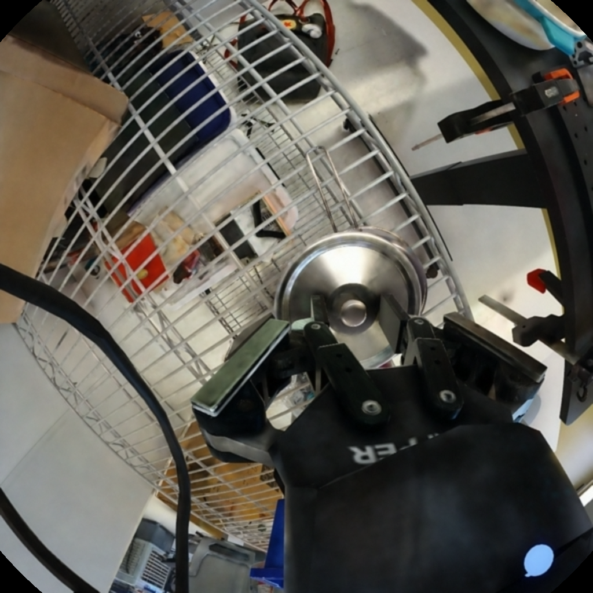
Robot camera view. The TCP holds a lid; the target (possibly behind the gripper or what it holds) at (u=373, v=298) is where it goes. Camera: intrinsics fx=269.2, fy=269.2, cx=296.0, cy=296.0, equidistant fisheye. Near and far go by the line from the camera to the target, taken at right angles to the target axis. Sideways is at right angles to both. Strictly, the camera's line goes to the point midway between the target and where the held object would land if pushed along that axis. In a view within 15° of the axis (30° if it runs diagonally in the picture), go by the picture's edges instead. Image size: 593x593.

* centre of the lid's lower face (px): (350, 307)
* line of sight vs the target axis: 23°
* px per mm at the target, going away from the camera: 1.3
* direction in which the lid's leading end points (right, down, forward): [0.01, -0.27, 0.96]
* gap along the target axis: 13.0 mm
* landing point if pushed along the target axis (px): (347, 301)
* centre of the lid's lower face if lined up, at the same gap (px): (377, 304)
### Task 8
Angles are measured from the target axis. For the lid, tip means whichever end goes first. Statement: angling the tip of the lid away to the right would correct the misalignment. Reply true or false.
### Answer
true
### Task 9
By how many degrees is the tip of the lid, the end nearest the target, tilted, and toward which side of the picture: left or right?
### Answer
3° to the left
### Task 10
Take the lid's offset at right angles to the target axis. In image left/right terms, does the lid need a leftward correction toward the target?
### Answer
No
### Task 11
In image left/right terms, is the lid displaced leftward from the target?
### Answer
Yes
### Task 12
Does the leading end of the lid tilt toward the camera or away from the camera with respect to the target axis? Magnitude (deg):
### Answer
2° away
